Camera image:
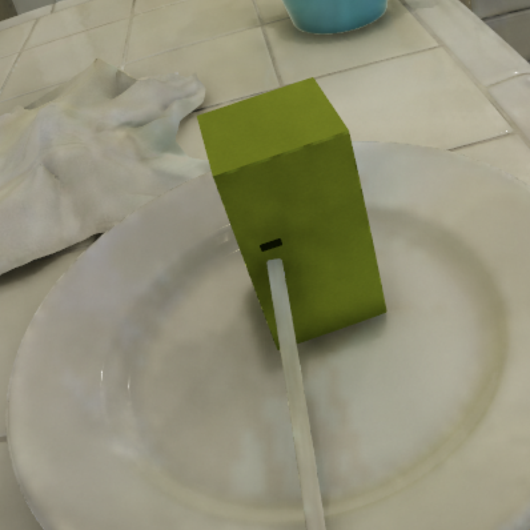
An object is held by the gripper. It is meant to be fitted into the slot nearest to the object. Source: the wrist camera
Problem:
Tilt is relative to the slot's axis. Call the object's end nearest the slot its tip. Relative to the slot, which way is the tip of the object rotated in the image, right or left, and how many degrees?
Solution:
Right, 9 degrees

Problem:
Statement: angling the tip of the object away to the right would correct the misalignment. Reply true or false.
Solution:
false

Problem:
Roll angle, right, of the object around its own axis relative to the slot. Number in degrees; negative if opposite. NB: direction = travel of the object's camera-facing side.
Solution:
6

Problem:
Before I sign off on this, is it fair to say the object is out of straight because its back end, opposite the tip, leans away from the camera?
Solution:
Yes

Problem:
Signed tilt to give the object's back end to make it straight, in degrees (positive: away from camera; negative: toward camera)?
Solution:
-14°

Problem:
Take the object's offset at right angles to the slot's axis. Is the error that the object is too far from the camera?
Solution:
Yes

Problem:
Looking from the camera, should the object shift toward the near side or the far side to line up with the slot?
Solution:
Near side
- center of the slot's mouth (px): (271, 245)
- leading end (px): (274, 260)
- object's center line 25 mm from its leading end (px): (284, 330)
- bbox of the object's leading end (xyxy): [266, 258, 282, 262]
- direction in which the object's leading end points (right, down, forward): [-0.09, -0.73, 0.68]
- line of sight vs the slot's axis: 39 degrees
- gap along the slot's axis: 0.0040 m
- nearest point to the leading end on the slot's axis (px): (273, 252)
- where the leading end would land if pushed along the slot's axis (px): (271, 252)
